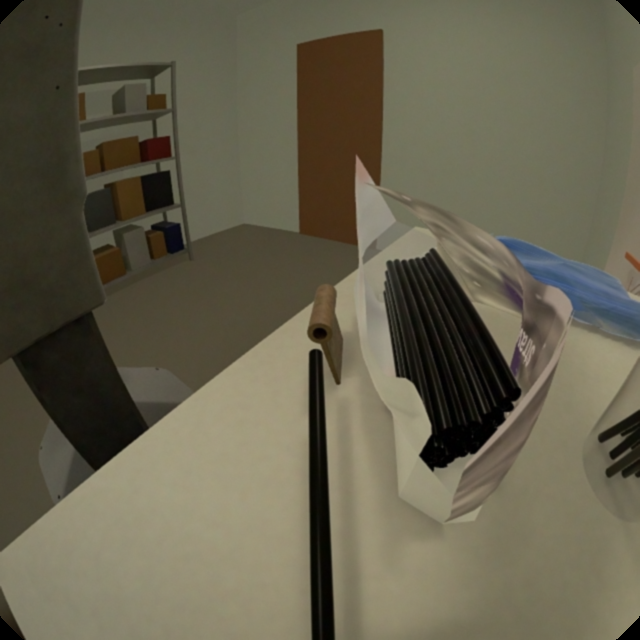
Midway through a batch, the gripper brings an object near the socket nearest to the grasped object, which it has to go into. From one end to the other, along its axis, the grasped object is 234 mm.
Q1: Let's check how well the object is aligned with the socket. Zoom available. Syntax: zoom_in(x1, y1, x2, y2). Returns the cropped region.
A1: zoom_in(250, 290, 350, 390)
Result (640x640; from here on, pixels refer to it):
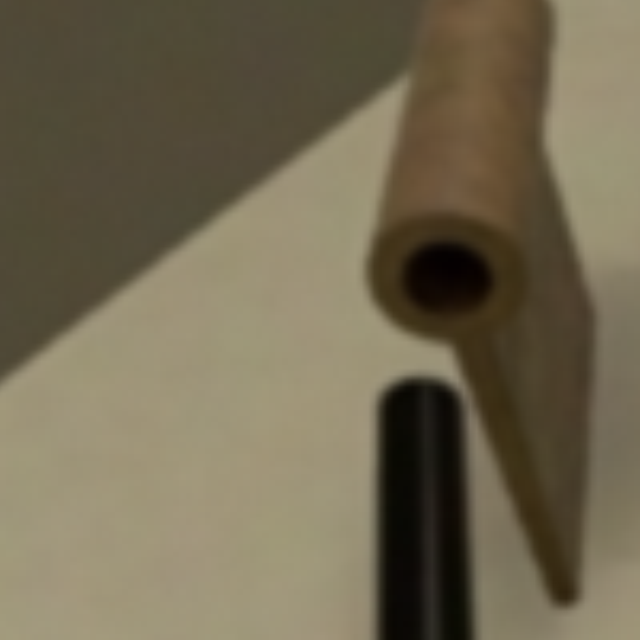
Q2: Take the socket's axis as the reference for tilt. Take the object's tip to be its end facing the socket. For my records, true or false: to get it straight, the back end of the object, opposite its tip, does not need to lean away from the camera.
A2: True
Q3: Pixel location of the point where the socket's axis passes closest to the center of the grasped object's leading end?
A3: [423, 423]
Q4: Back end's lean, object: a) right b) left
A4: a
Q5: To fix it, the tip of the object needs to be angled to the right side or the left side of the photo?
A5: It needs to be angled to the right side.
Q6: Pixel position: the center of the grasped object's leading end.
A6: [421, 408]
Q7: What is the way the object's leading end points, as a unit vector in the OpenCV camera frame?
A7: [-0.03, -0.61, 0.79]
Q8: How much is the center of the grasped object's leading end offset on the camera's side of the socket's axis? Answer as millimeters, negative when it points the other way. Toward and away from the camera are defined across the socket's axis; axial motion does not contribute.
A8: +1.8
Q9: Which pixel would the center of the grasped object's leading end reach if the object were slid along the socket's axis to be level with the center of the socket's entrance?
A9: [445, 266]
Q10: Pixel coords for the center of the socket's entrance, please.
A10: [447, 279]
